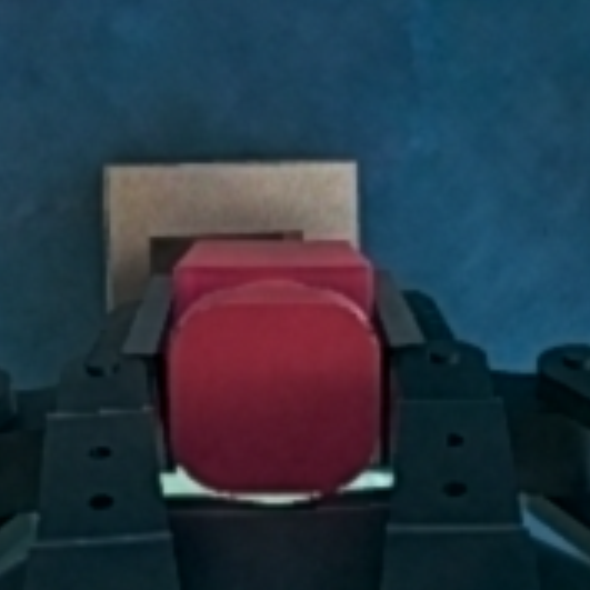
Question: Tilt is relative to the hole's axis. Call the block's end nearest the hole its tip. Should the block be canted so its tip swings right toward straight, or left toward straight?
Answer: Left

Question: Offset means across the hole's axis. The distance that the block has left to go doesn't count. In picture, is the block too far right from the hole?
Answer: Yes

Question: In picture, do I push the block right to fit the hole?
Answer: No
